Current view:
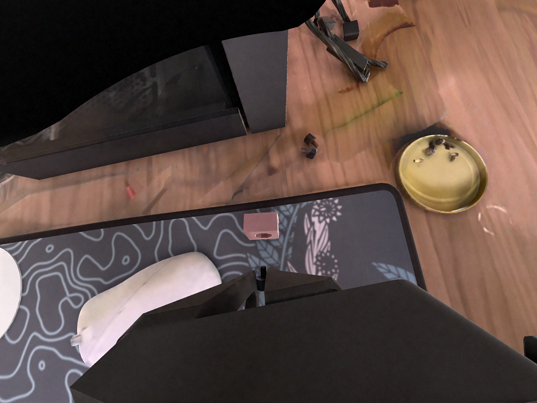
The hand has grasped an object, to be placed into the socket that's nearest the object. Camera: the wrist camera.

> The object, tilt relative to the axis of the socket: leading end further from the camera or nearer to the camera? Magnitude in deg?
nearer, 23°
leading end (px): (263, 266)
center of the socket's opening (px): (263, 235)
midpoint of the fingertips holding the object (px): (263, 277)
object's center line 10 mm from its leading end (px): (263, 282)
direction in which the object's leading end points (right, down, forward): [-0.04, -1.00, 0.07]
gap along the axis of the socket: 18.5 mm
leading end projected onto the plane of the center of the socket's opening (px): (262, 238)
